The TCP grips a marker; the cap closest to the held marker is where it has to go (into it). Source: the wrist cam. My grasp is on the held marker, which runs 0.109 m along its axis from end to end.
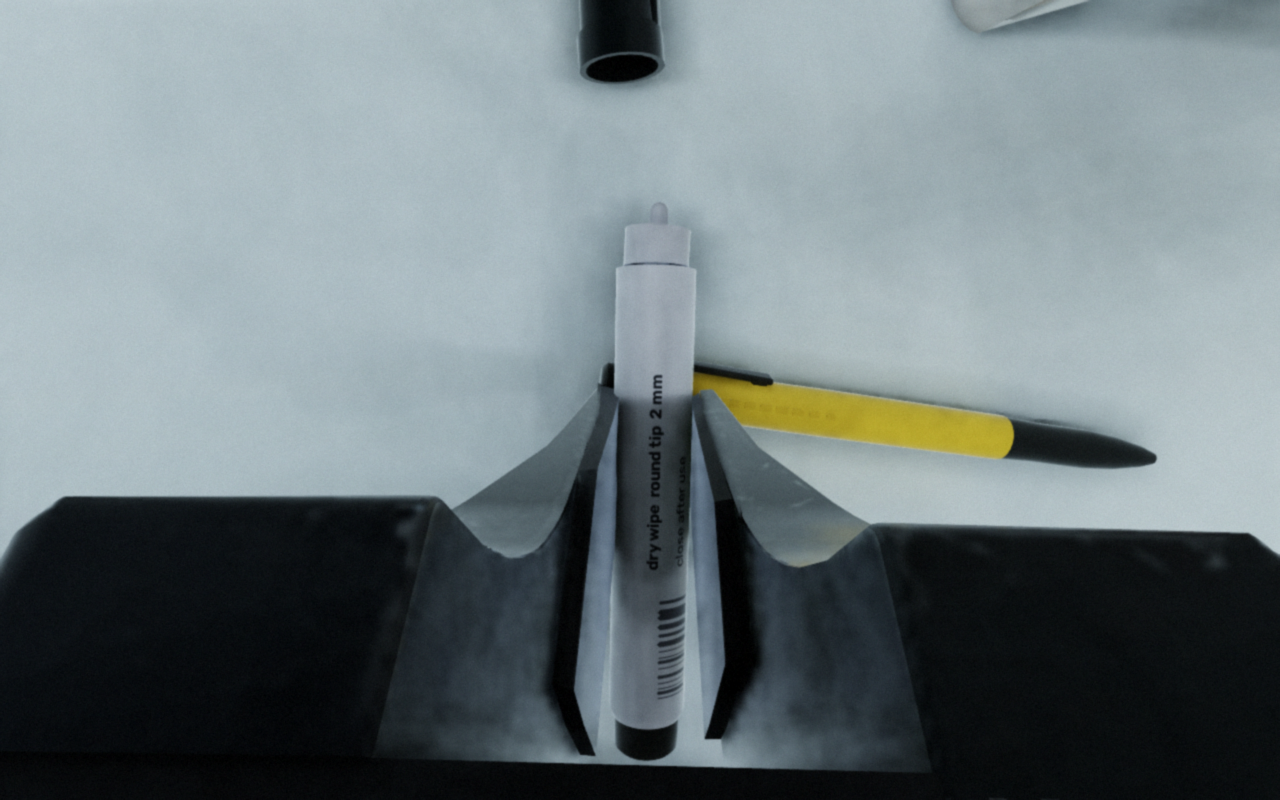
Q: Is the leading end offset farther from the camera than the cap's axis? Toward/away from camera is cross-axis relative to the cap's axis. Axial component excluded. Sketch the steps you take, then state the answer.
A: Leading end at (659, 201), cap at (622, 68)
Gap along the axis ≈ 26.0 mm
Pushed straight in, it lands at (647, 63)
Its miss has a component of 3.0 px closer to the camera
Scale that way ≈ 1.93 px/mm
Offset = 3.0 / 1.93 = 1.6 mm
Final answer: No
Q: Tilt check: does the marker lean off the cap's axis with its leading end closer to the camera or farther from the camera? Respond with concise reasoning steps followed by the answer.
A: Leading end at (659, 201)
50 mm back along its center line: (653, 457)
If it were straight, that would be at (681, 455)
The difference has a component of 1.4 px closer to the camera
At about 0.86 px/mm, that's 1.4 / 0.86 = 1.6 mm
Its rear end leans asin(1.6 / 50) = 2° that way, so its leading end points farther from the camera
Final answer: Farther
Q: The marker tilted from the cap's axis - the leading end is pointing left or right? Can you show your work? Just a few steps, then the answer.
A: Leading end at (659, 201)
50 mm back along its center line: (653, 457)
If it were straight, that would be at (681, 455)
The difference has a component of 27.4 px left
At about 5.01 px/mm, that's 27.4 / 5.01 = 5.5 mm
Its rear end leans asin(5.5 / 50) = 6° that way, so its leading end points right
Final answer: Right
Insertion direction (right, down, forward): [-0.09, -0.99, -0.09]
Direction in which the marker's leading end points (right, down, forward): [0.02, -1.00, -0.06]
